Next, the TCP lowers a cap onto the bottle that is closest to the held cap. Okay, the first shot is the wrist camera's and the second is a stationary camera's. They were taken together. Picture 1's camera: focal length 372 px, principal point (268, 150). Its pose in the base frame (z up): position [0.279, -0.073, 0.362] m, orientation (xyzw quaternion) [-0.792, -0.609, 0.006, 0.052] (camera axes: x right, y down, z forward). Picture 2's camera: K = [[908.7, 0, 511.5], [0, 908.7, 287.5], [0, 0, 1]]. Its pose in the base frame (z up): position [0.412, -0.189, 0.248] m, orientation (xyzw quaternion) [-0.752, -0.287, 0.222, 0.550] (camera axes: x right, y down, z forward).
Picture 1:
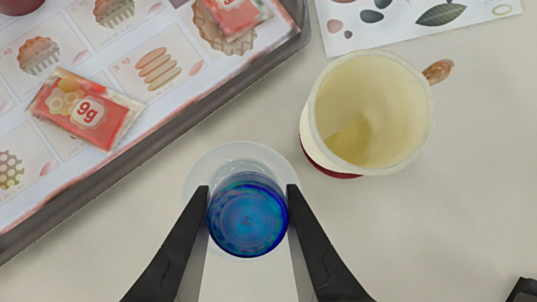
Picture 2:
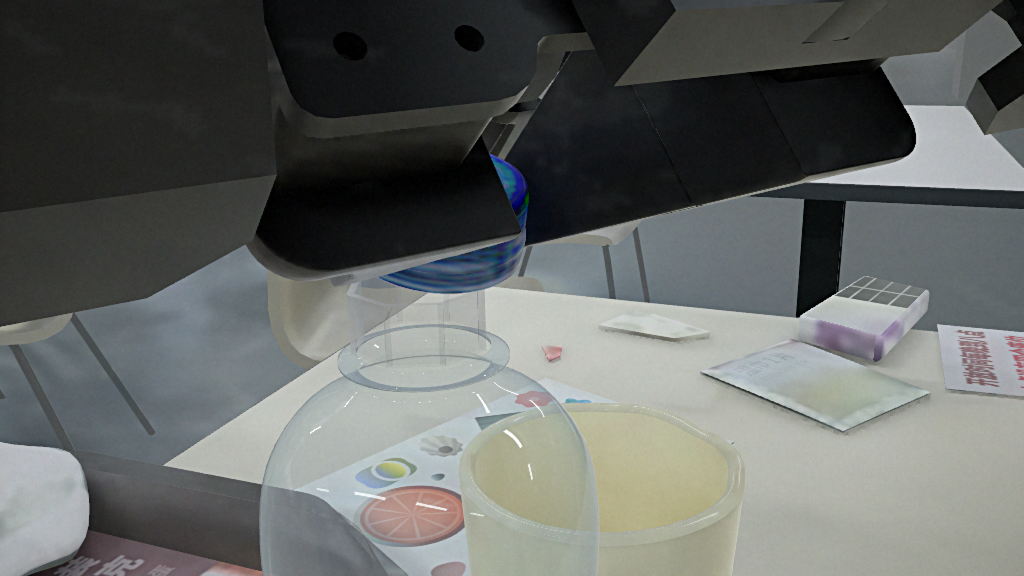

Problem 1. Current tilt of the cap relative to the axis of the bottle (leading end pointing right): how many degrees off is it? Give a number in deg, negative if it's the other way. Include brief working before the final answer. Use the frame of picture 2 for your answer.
Leading end at (436, 249)
10 mm back along its center line: (441, 202)
If it were straight, that would be at (434, 197)
The difference has a component of 6.4 px right
At about 5.42 px/mm, that's 6.4 / 5.42 = 1.2 mm
Its tail end leans asin(1.2 / 10) = 7° that way, so its leading end points left
So: -7
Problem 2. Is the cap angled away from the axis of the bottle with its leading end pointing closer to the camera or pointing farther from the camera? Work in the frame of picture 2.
Farther
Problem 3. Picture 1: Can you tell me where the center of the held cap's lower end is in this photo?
(248, 207)
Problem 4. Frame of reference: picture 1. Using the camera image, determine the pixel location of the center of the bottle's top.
(240, 202)
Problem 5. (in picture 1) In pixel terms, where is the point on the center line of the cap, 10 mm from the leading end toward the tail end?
(248, 216)
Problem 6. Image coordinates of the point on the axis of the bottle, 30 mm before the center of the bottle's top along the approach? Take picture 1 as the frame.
(238, 206)
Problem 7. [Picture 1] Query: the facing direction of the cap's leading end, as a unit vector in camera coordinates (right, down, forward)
[-0.04, -0.20, 0.98]
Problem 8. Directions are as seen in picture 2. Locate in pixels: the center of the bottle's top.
(417, 284)
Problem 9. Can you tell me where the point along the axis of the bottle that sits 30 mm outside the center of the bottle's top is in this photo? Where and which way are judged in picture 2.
(409, 126)
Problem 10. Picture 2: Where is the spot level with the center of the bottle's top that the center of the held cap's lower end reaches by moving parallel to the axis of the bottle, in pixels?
(438, 283)
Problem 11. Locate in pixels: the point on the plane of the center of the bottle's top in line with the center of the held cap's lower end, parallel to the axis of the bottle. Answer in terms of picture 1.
(248, 206)
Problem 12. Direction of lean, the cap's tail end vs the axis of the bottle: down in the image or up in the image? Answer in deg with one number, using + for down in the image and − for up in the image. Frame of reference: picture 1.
16
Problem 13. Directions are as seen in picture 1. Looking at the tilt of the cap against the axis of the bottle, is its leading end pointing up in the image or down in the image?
Up
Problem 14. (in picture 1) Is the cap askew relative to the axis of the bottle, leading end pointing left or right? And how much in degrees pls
1° right
